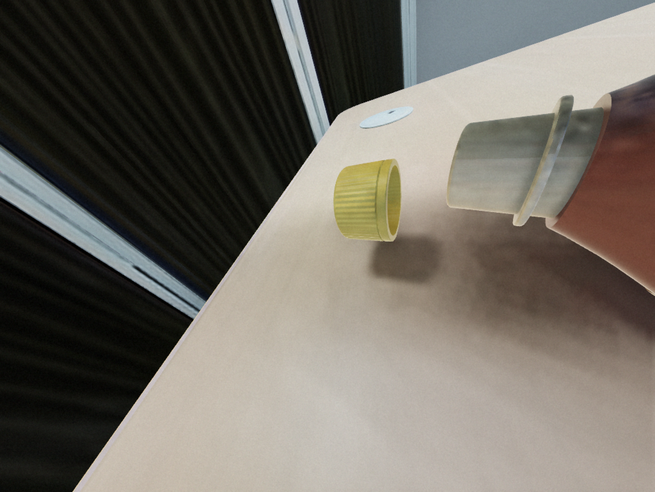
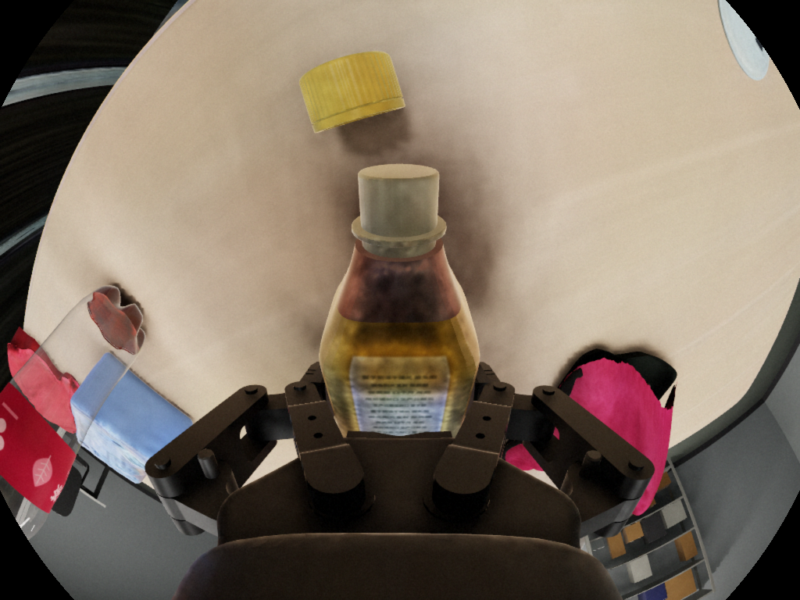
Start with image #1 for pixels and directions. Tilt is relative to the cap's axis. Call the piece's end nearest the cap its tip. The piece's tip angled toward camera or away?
away
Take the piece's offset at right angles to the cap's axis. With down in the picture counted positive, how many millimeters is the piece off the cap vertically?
-9.8 mm
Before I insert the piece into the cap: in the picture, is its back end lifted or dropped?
Dropped
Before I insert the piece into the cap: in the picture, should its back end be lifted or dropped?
Lifted
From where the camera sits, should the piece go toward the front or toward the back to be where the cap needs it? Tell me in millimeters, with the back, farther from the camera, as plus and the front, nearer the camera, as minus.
-3.5 mm
